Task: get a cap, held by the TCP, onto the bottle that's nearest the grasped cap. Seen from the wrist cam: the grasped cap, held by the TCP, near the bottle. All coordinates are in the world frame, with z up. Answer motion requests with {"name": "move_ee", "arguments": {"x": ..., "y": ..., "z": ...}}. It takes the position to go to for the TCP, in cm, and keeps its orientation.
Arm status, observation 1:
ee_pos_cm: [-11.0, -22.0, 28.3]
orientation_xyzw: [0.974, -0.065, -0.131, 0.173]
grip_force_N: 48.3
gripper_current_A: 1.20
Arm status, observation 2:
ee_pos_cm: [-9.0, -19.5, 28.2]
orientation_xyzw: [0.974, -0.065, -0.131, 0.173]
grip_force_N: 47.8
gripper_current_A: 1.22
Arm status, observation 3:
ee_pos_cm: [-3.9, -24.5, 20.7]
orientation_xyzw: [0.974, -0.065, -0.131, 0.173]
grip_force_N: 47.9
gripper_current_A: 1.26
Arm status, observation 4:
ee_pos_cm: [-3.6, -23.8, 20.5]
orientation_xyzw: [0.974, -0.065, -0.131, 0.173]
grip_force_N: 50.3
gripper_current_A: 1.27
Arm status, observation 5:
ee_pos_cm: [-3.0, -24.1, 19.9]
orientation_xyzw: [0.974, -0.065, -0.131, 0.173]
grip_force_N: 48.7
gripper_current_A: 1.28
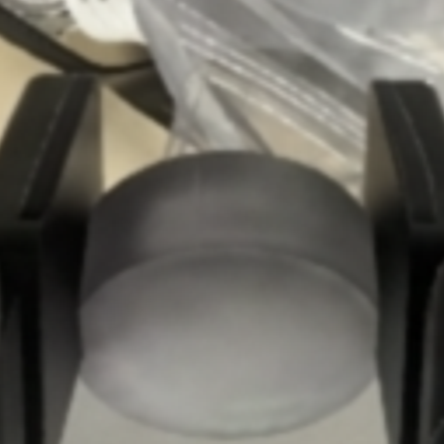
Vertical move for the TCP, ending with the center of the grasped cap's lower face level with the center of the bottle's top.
{"name": "move_ee", "arguments": {"x": -3.0, "y": -24.1, "z": 18.9}}
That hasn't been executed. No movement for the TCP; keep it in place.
{"name": "move_ee", "arguments": {"x": -3.0, "y": -24.1, "z": 19.9}}
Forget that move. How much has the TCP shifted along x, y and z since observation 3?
[0.9, 0.4, -0.8]
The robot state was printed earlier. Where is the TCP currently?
[-3.0, -24.1, 19.9]
